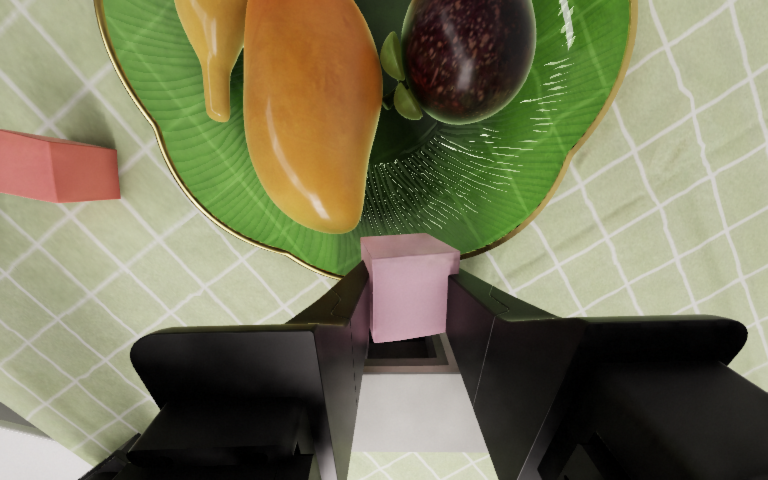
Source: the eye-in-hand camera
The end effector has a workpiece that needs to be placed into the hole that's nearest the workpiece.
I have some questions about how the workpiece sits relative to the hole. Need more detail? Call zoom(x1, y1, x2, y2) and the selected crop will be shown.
zoom(240, 150, 540, 450)
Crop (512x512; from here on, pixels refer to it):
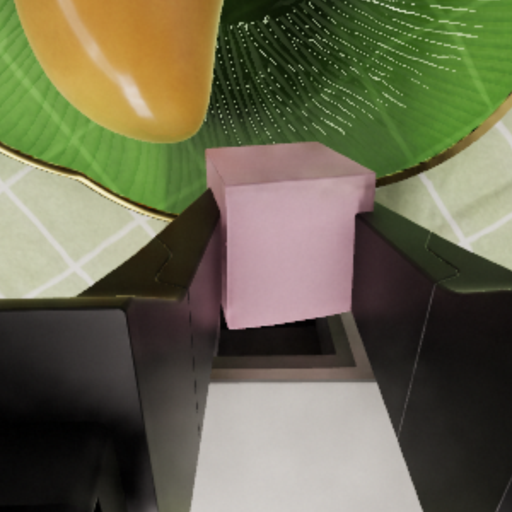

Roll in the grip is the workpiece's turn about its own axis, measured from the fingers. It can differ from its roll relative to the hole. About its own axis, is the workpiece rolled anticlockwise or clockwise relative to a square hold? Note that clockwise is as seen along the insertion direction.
Anticlockwise

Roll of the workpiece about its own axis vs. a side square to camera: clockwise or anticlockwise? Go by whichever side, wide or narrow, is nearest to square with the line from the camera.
Anticlockwise

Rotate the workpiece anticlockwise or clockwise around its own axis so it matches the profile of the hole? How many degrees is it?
Clockwise, 12.7°

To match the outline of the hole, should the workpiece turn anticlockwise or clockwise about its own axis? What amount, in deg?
Clockwise, 12.7°

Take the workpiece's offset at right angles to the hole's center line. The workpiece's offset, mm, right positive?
2.9 mm

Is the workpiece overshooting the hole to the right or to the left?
right

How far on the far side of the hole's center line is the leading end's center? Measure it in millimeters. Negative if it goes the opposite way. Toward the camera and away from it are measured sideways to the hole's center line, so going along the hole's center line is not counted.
-11.7

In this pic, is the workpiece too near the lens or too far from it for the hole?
Too near

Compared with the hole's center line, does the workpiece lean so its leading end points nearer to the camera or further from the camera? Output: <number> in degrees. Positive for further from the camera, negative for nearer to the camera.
-0.1
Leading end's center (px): (278, 281)
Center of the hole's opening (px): (269, 313)
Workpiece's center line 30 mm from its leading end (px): (279, 173)
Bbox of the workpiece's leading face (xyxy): [210, 245, 367, 332]
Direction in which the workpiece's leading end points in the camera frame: [0.02, 0.97, 0.24]
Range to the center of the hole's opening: 13.2 cm
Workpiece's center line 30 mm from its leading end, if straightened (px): (277, 173)
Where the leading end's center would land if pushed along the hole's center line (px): (279, 339)
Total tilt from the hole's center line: 0.7°
